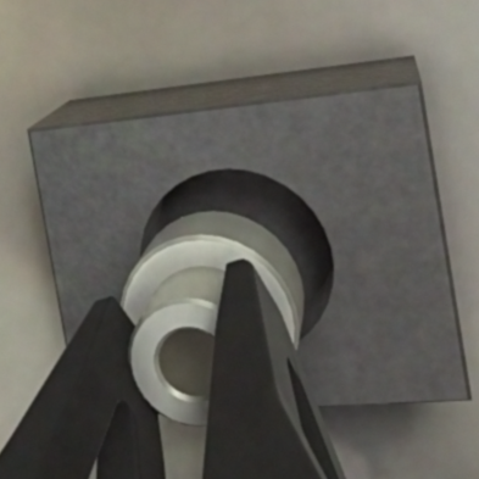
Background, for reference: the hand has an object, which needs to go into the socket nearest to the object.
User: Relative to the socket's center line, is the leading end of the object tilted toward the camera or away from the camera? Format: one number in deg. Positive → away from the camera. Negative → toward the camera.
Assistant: 0
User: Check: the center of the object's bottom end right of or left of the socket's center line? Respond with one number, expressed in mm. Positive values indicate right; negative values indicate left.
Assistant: -0.8
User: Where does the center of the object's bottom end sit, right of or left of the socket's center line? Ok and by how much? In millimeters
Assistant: Left, 0.8 mm
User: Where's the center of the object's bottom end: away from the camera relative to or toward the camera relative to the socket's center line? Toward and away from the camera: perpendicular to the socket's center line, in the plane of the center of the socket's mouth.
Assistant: Away
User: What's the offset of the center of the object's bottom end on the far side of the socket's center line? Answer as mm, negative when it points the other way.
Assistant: 5.3
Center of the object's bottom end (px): (218, 293)
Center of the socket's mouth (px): (234, 264)
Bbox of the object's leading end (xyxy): [137, 212, 303, 374]
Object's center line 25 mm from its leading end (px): (193, 361)
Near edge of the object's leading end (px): (246, 218)
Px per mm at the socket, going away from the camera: 5.4
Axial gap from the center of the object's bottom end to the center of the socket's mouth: 2.0 mm
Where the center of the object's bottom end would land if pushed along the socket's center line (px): (220, 289)
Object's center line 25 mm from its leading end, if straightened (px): (193, 361)
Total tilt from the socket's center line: 0°
